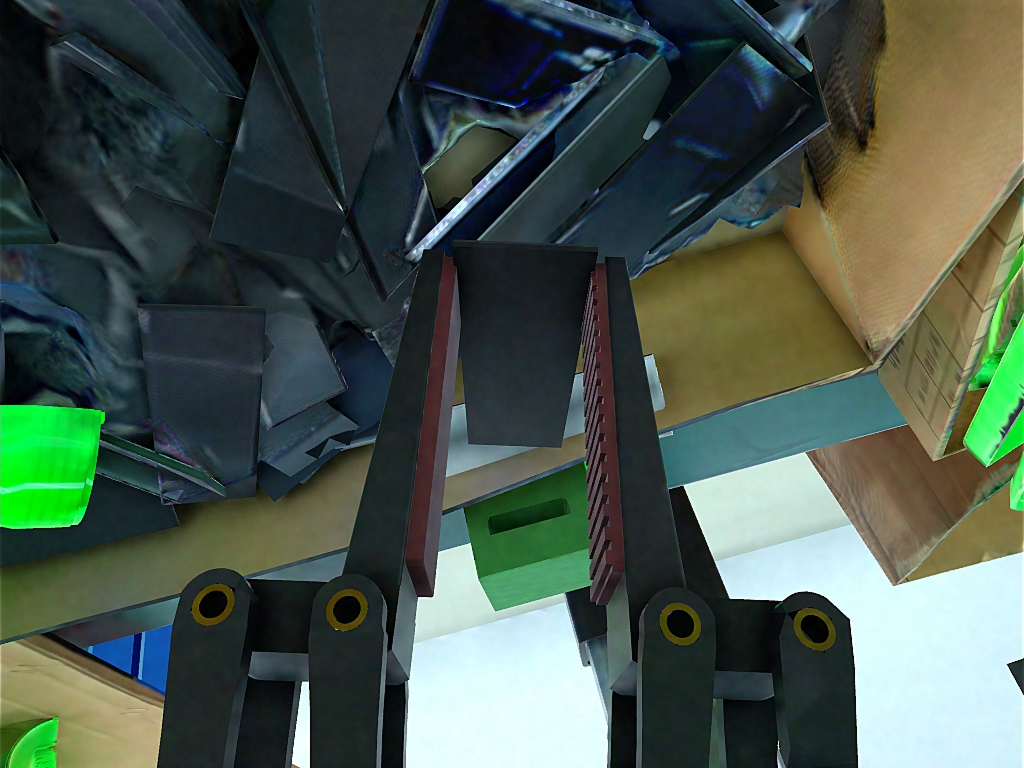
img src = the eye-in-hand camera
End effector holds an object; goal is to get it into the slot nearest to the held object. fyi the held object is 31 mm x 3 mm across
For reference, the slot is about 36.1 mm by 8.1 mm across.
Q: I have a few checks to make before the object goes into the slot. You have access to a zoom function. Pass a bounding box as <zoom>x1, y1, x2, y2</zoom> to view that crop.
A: <zoom>240, 70, 730, 560</zoom>
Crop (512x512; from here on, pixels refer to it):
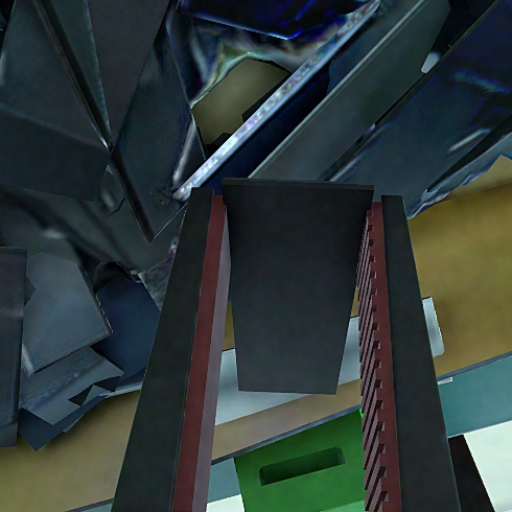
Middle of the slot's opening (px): (301, 465)
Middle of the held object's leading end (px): (287, 388)
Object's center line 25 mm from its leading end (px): (289, 349)
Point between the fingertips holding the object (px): (295, 237)
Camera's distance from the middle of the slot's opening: 28.4 cm
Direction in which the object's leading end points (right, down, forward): [-0.02, 0.53, 0.85]
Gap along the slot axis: 71.8 mm
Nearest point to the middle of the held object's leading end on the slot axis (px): (283, 383)
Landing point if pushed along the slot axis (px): (305, 469)
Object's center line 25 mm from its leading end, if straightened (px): (278, 349)

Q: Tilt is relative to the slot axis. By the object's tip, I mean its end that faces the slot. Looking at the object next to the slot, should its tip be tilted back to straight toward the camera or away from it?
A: Its tip should be tilted back toward the camera.

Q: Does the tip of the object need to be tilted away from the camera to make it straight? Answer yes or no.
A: no

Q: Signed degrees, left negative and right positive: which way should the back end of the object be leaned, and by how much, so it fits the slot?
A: -7°

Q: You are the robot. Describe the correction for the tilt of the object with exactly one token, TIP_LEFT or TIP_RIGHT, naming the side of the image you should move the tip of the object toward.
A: TIP_RIGHT

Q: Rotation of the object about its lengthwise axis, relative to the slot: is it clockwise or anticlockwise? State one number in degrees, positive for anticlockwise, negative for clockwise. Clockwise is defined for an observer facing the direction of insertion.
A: -15

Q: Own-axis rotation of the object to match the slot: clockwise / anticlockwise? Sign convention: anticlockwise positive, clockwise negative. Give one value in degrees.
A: 15

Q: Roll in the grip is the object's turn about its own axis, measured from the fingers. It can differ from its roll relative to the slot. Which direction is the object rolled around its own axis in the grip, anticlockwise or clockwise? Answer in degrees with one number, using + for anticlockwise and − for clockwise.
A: 0

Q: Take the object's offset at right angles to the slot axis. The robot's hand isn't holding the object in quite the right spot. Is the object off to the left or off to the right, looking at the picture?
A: It's off to the right.

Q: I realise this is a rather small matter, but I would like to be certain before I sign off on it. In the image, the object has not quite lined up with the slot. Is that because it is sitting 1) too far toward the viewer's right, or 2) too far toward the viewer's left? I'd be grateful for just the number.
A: 1
